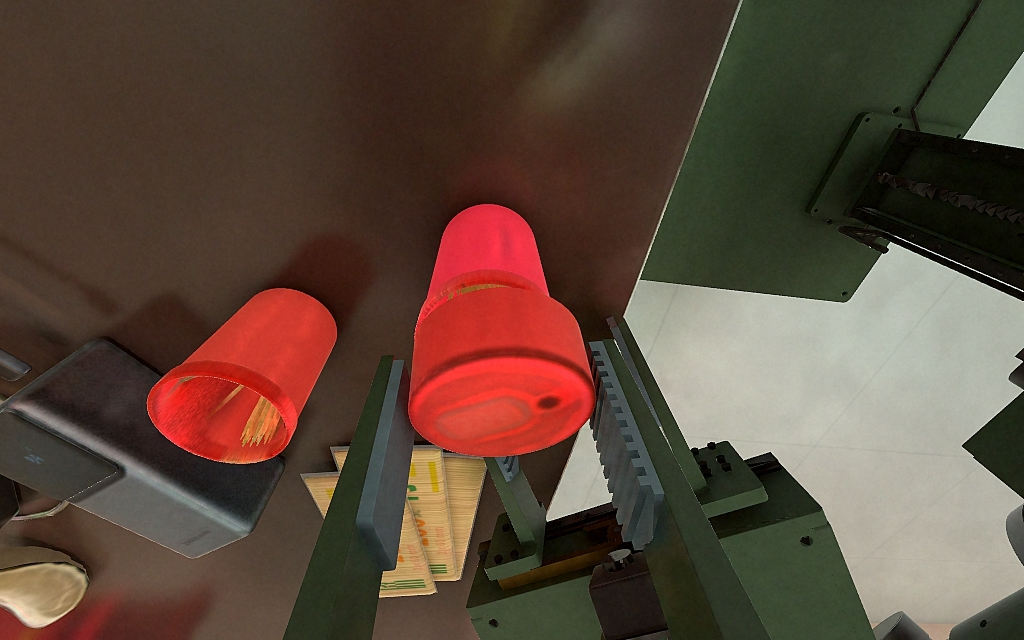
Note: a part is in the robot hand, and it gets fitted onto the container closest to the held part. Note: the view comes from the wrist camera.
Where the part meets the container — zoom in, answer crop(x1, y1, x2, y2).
crop(420, 160, 710, 450)
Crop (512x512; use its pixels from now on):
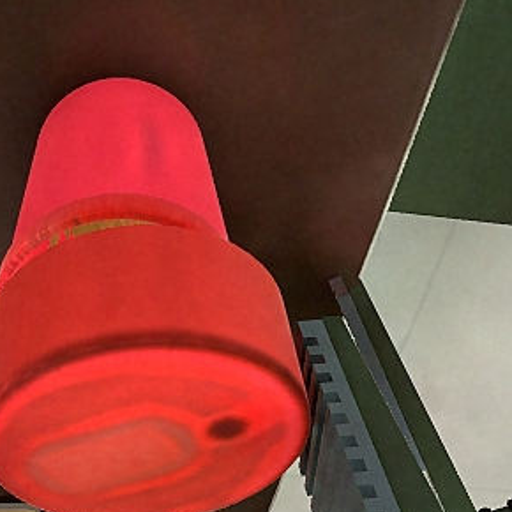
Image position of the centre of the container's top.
(122, 327)
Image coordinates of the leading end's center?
(139, 336)
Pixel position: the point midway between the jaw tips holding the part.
(142, 386)
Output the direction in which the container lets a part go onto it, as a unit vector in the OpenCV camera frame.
[-0.05, -0.55, 0.84]
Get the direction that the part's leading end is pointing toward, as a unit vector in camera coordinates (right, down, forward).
[-0.08, -0.70, 0.70]
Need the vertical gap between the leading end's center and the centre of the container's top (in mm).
5.9 mm
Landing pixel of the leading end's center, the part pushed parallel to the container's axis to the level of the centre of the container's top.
(138, 316)
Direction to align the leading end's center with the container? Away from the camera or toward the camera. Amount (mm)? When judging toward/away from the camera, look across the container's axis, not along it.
Away, 2.2 mm
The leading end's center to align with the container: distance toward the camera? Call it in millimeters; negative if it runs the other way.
-2.2
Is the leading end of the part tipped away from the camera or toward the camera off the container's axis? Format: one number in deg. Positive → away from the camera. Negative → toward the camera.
-12
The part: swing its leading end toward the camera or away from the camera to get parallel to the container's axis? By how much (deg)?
Away, 12°
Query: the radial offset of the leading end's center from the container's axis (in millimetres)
3.8 mm
